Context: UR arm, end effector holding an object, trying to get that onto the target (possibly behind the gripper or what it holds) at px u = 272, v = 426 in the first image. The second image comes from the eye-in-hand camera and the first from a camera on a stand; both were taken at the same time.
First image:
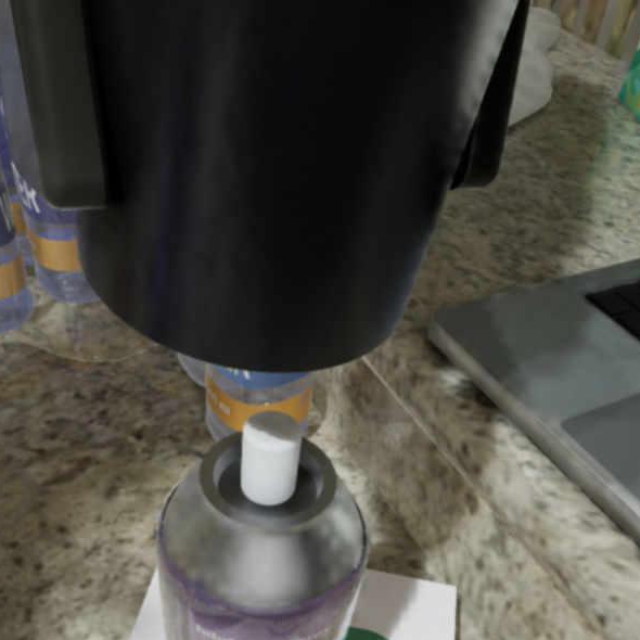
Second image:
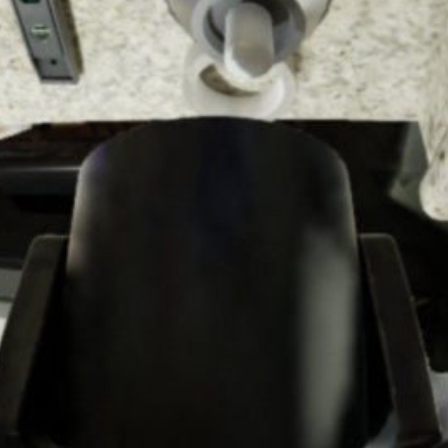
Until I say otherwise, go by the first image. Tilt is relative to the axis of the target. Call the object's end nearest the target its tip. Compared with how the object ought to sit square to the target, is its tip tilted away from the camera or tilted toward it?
Away from the camera
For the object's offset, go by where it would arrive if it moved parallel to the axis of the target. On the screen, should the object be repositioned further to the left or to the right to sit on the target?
It should be repositioned further to the right.
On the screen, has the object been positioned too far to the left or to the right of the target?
It has been positioned too far to the left.
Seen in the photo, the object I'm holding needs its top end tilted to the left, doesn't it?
Yes
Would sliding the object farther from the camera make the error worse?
No
